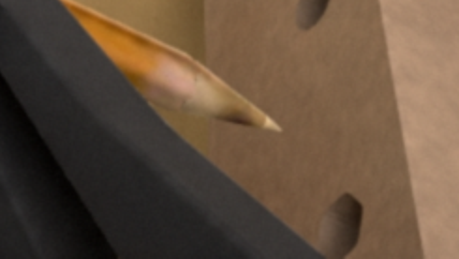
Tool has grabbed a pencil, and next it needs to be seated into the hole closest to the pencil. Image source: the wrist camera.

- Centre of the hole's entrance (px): (339, 229)
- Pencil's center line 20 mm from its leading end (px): (145, 66)
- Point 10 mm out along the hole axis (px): (271, 200)
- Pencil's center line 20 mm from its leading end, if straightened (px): (145, 71)
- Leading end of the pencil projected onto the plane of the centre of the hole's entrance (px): (348, 159)
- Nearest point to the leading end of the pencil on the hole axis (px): (272, 200)

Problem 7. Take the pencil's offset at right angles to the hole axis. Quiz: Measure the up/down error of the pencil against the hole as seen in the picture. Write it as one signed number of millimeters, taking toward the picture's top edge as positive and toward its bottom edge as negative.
+8.3 mm

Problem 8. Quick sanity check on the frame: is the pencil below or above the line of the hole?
Above

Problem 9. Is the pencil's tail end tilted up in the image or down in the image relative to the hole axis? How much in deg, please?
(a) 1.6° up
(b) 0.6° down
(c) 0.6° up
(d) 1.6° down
a

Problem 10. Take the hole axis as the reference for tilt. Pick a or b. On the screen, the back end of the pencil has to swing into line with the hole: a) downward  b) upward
a

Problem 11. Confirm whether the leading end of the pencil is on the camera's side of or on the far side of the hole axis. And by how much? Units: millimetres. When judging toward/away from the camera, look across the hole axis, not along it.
Far side, 3.6 mm

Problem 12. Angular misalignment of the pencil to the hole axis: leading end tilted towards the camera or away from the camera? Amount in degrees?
Towards, 1.9°

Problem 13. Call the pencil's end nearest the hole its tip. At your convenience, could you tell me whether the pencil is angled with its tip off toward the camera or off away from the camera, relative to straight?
Toward
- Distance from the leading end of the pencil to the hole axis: 9.1 mm
